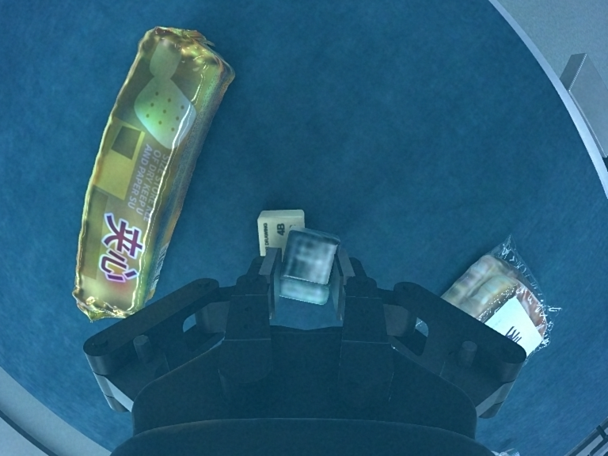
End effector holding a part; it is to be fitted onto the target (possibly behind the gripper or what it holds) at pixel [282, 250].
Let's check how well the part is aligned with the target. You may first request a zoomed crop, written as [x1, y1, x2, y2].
[210, 160, 380, 330]
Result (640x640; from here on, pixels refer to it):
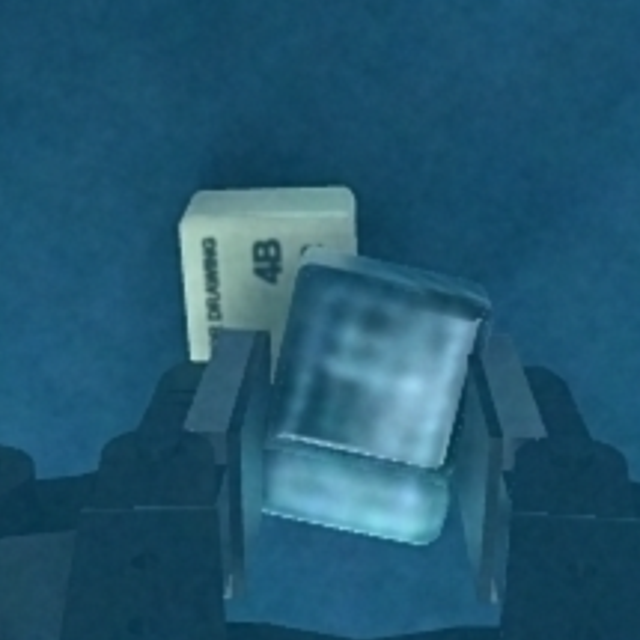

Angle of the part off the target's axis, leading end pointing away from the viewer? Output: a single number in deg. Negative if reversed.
+8.8

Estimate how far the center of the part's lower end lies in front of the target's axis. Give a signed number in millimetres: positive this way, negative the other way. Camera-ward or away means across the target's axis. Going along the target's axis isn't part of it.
-1.9

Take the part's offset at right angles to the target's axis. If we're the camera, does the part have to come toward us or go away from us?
toward us

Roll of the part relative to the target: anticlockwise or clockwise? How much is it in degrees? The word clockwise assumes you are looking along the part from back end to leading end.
14.2 degrees clockwise

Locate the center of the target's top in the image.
(271, 341)

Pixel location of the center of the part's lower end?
(368, 377)

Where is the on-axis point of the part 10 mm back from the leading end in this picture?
(369, 398)

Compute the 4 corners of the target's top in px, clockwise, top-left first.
(178, 219), (352, 214), (359, 453), (199, 456)

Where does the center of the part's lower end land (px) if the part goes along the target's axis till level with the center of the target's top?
(368, 359)

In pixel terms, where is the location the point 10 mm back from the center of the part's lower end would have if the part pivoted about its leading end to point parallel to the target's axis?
(369, 408)
